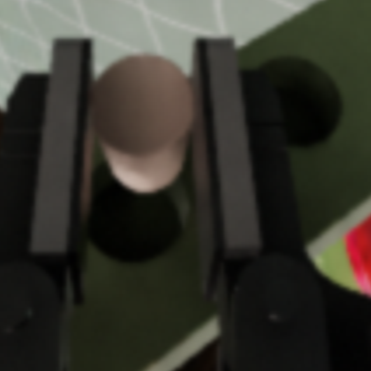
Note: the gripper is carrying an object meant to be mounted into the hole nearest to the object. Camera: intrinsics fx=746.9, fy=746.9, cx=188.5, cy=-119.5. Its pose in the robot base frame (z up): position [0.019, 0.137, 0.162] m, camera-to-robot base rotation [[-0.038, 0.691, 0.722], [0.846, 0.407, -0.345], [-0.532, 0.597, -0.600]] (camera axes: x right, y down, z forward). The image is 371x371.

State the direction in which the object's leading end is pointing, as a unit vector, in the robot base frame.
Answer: [1.00, -0.02, -0.08]
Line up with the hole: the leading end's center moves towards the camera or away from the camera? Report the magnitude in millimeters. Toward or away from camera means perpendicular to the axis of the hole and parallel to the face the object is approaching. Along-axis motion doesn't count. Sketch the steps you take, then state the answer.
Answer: Leading end at (146, 153), hole at (133, 204)
Gap along the axis ≈ 5.7 mm
Pushed straight in, it lands at (145, 163)
Its miss has a component of 41.4 px away from the camera
Scale that way ≈ 4.83 px/mm
Offset = 41.4 / 4.83 = 8.6 mm
So: 8.6 mm towards
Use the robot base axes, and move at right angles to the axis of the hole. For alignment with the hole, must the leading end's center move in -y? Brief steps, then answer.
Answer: Move right ≈ -1.7 mm, along [0.05, 0.87, -0.49]
Move away from the camera ≈ -8.6 mm, along [-0.03, -0.49, -0.87]
y: -1.7 × 0.87 + -8.6 × -0.49 = 2.7 mm
So: No
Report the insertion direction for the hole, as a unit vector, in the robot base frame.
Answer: [1.00, -0.05, 0.00]
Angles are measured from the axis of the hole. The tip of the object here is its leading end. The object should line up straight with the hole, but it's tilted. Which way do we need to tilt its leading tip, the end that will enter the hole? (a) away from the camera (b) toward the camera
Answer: b
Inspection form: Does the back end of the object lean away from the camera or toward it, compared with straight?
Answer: The back end leans 3° toward the camera.
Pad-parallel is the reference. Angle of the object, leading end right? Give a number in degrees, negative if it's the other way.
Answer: 3
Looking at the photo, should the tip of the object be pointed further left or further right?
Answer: It should be pointed further left.
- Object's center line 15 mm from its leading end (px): (144, 126)
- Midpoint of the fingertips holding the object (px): (144, 98)
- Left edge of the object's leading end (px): (108, 151)
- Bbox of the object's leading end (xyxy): [108, 116, 184, 192]
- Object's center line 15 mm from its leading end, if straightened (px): (150, 122)
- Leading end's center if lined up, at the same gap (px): (134, 194)
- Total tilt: 5°
